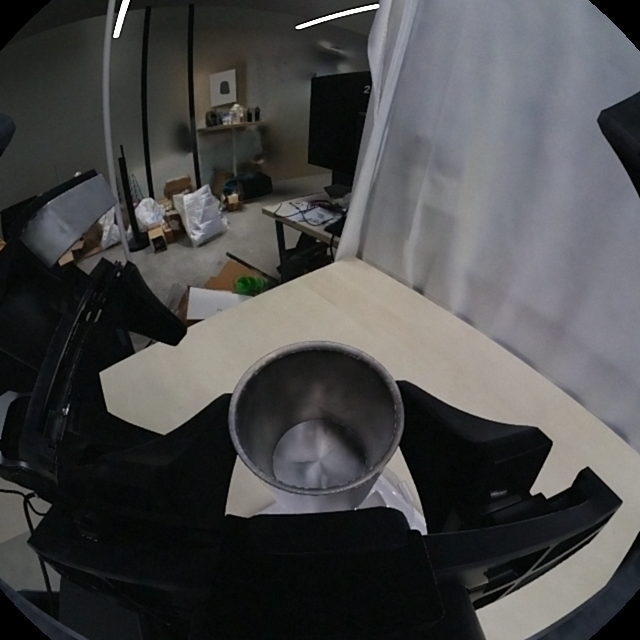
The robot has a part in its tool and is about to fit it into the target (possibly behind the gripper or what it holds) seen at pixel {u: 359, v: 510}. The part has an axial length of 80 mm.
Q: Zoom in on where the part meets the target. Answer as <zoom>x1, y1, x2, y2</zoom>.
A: <zoom>180, 350, 460, 630</zoom>
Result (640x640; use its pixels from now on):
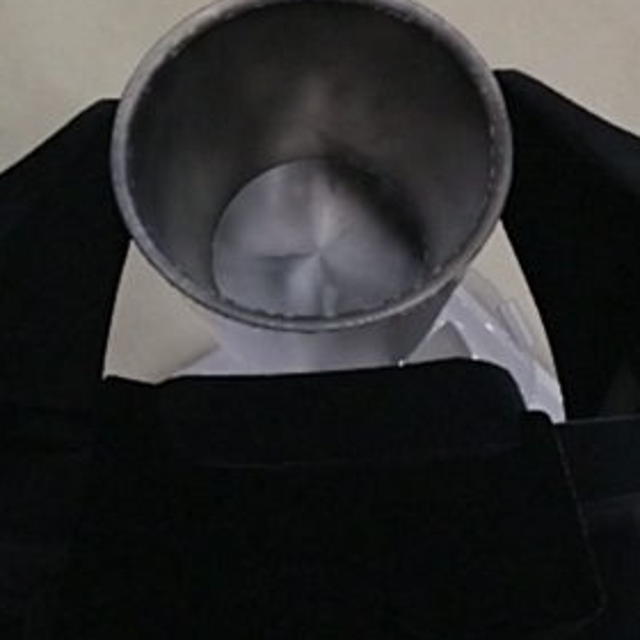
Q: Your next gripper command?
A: Swing the part's upper end 3 degrees right and 3 degrees toward the top of the picture, pivoting on its leading end. Shift the part 28.2 mm right and 23.1 mm toward the bottom of the picture. Then slide it straight in.
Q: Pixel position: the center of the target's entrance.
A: (409, 367)
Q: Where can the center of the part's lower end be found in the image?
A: (320, 267)
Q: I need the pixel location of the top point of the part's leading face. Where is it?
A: (320, 157)
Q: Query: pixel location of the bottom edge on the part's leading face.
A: (320, 389)
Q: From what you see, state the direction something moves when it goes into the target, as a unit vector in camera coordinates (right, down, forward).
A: [-0.03, 0.75, 0.66]
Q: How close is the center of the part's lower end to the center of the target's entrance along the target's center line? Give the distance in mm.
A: Hard to tell when looking along the axis: about 14 to 37 mm. A look from the side would settle it.
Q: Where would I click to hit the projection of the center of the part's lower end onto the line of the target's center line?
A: (429, 344)
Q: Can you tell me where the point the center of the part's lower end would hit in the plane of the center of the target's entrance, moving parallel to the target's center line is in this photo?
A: (316, 301)
